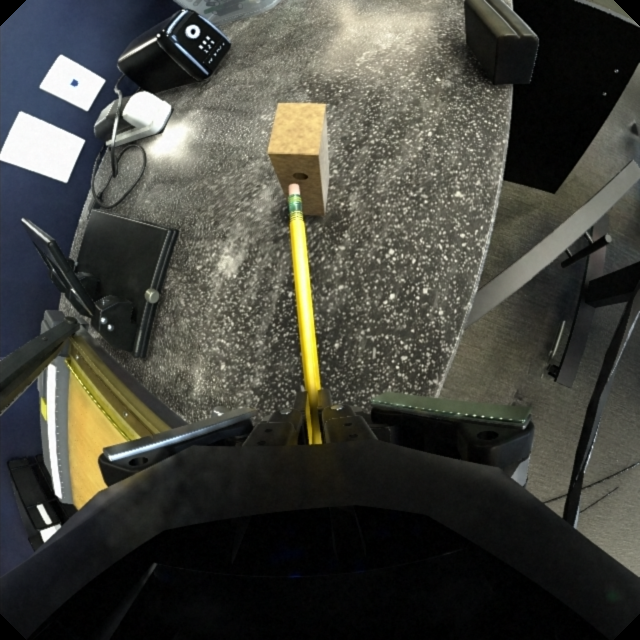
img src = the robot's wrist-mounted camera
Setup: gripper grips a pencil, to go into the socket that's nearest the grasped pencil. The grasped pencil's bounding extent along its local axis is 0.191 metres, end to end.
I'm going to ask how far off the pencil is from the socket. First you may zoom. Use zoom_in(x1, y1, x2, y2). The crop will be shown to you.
zoom_in(240, 160, 340, 260)
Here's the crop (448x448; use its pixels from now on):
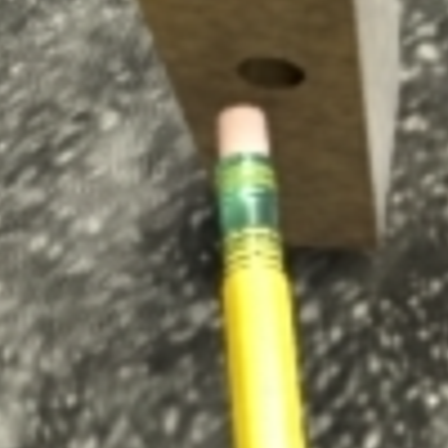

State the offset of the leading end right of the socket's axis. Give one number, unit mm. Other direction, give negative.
-3

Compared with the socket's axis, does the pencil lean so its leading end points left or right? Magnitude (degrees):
Left, 11 deg

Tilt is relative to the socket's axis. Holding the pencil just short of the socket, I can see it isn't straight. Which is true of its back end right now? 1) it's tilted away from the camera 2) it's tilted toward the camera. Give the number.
2

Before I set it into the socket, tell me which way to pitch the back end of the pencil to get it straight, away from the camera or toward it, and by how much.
Away from the camera by 5°

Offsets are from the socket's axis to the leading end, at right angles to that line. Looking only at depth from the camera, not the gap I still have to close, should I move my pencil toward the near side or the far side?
Toward the near side.

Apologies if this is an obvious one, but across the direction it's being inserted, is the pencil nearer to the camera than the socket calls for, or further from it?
further
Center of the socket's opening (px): [270, 73]
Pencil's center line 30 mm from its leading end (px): [258, 324]
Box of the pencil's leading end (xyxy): [216, 104, 264, 127]
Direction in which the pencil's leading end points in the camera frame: [-0.10, -0.99, 0.07]
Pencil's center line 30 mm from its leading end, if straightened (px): [209, 330]
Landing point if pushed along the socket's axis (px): [246, 78]
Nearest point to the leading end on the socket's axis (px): [264, 111]
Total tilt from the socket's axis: 12 deg
